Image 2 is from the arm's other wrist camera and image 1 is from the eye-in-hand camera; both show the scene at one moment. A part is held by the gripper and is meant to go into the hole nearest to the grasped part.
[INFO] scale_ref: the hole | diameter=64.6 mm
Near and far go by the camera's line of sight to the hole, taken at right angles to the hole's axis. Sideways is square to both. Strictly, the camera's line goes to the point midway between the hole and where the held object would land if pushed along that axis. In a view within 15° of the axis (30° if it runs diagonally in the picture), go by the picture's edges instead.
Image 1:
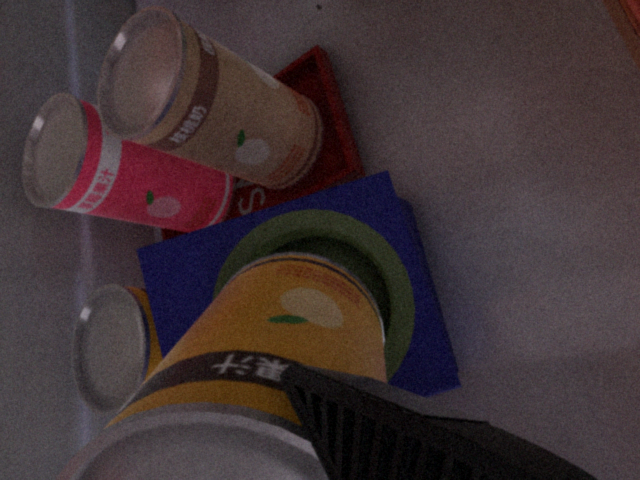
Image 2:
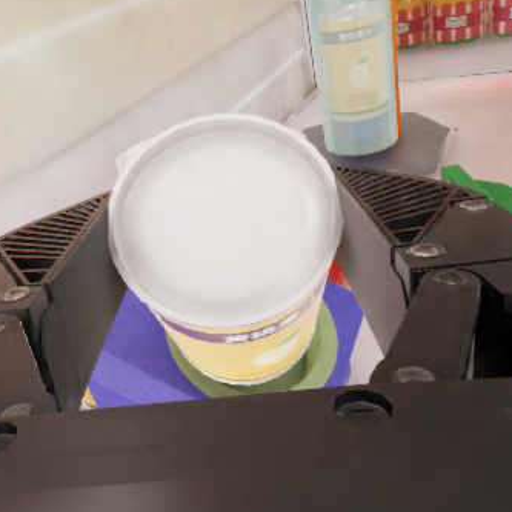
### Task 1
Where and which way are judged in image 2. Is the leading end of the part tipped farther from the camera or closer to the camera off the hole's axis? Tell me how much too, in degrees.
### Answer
20° farther
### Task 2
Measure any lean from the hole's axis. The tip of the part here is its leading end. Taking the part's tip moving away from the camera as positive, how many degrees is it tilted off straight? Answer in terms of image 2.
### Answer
20°
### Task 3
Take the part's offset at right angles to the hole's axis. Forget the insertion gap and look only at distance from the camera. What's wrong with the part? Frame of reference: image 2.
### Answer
Too close to the camera.
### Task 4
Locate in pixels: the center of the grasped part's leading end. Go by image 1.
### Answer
(296, 336)
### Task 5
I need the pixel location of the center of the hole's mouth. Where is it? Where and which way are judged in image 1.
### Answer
(311, 309)
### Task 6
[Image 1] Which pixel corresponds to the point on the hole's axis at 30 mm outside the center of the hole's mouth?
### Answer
(303, 308)
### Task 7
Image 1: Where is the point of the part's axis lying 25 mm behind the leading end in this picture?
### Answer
(284, 371)
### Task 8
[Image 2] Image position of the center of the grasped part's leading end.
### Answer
(242, 310)
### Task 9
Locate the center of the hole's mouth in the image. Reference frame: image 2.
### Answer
(252, 325)
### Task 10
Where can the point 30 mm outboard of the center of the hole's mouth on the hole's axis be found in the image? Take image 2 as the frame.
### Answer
(268, 289)
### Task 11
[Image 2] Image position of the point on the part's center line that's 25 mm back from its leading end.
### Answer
(238, 291)
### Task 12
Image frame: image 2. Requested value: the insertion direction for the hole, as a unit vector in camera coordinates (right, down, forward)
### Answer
[-0.17, 0.63, 0.76]
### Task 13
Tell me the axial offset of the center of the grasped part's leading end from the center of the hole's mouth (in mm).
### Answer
19.8
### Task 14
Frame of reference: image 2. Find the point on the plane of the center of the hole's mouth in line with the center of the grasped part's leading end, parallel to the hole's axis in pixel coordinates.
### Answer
(233, 333)
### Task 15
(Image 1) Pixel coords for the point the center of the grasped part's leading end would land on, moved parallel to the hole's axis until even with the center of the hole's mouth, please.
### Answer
(302, 333)
